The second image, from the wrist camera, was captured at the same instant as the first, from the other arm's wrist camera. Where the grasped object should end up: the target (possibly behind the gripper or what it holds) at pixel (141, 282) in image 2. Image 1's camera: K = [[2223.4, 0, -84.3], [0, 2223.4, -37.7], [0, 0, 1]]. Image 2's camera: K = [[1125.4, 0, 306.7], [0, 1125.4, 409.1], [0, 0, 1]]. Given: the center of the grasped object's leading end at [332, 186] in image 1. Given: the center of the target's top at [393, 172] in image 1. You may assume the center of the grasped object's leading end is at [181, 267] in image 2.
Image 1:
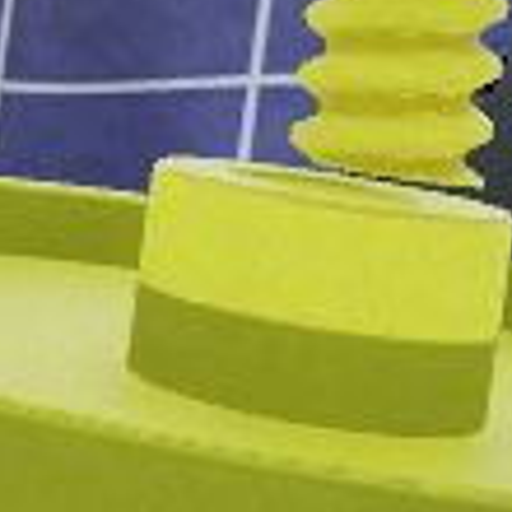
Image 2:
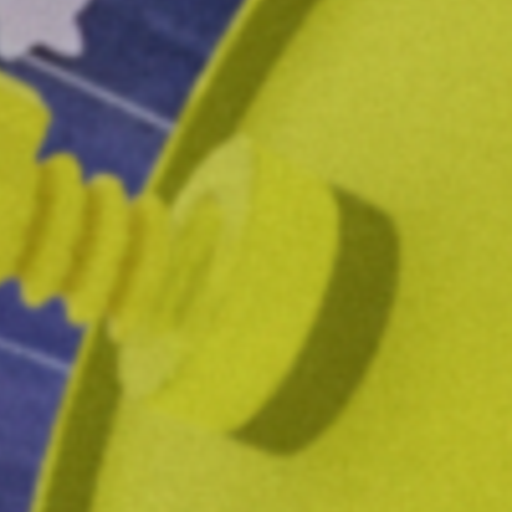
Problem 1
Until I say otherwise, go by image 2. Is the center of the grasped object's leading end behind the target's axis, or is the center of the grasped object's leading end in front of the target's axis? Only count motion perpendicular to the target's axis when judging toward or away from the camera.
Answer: in front

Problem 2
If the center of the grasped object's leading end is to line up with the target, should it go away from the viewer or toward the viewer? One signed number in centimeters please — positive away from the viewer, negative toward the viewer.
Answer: 0.61

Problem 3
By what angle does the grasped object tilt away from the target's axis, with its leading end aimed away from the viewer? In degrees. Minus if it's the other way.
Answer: 1
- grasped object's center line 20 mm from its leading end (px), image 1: [308, 357]
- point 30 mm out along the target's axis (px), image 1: [360, 435]
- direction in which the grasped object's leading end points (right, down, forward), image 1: [0.14, -0.99, 0.00]
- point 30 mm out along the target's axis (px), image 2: [309, 356]
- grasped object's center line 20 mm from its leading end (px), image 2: [297, 319]
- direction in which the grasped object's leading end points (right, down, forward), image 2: [-0.84, -0.34, -0.42]
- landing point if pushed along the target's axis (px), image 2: [164, 260]
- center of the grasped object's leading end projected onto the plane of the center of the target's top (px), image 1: [335, 162]
